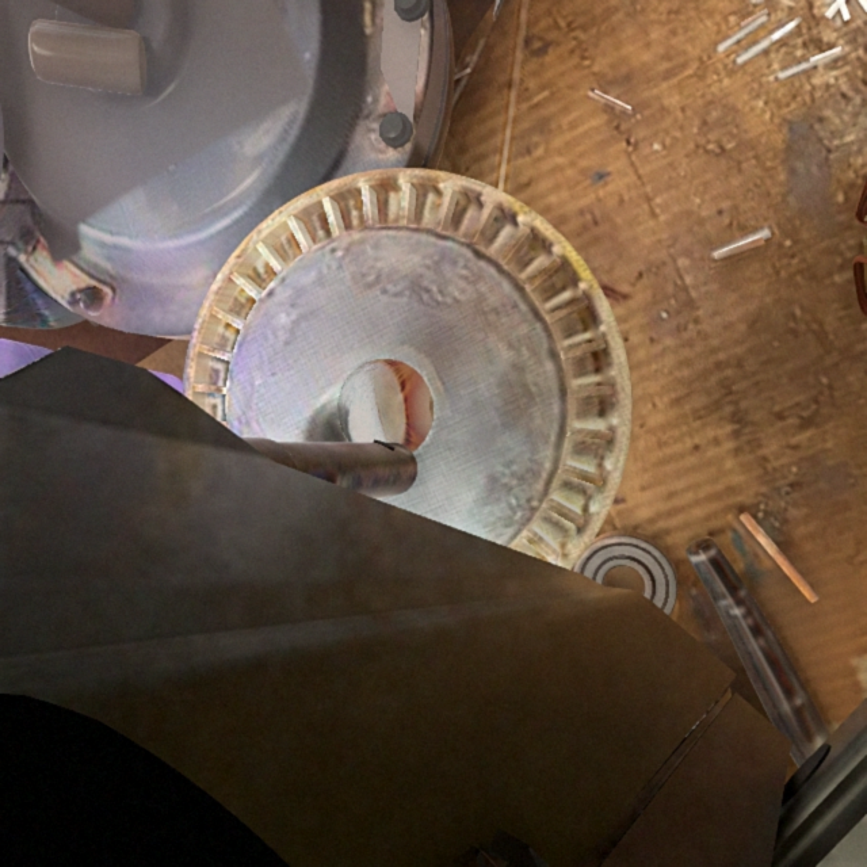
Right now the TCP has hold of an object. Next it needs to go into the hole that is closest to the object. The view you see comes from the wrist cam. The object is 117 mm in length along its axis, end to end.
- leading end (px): (393, 468)
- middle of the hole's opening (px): (384, 410)
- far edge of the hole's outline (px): (338, 419)
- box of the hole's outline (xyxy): [337, 358, 434, 461]
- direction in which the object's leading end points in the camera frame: [0.28, 0.01, 0.96]
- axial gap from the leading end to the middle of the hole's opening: 3 mm
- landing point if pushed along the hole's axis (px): (396, 467)

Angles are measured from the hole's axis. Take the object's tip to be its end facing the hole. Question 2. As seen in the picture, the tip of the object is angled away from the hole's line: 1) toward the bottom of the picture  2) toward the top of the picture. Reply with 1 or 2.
1

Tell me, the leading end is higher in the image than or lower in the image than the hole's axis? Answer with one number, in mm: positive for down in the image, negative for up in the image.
16

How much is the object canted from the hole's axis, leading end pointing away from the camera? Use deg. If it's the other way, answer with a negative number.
1

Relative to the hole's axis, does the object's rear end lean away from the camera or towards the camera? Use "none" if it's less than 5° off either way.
none
